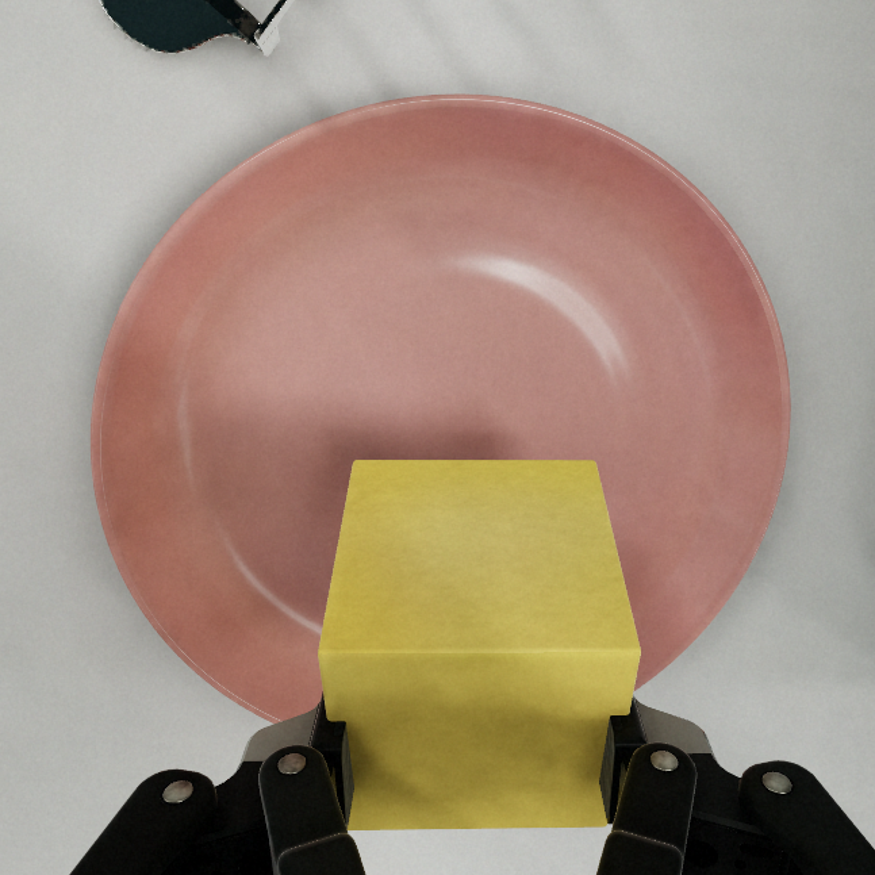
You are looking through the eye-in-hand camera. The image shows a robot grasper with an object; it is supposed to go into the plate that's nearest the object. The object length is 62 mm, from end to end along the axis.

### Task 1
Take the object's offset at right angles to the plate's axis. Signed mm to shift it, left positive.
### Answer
-4.8 mm

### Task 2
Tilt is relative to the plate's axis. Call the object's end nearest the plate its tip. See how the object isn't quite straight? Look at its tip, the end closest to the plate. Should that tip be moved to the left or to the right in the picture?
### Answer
Left

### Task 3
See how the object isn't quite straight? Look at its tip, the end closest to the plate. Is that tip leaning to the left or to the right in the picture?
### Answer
Right

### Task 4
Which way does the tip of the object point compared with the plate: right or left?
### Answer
Right

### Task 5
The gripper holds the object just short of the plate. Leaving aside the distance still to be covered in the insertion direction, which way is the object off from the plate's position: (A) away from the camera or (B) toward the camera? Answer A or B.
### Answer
A

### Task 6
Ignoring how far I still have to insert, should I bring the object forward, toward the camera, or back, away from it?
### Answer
I should bring it forward.

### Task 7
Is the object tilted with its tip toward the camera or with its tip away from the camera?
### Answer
It's tilted 11° with its tip toward the camera.

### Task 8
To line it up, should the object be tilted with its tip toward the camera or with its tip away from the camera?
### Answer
Tilt it 11° with its tip away from the camera.

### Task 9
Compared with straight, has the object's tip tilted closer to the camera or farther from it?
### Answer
Closer to the camera.
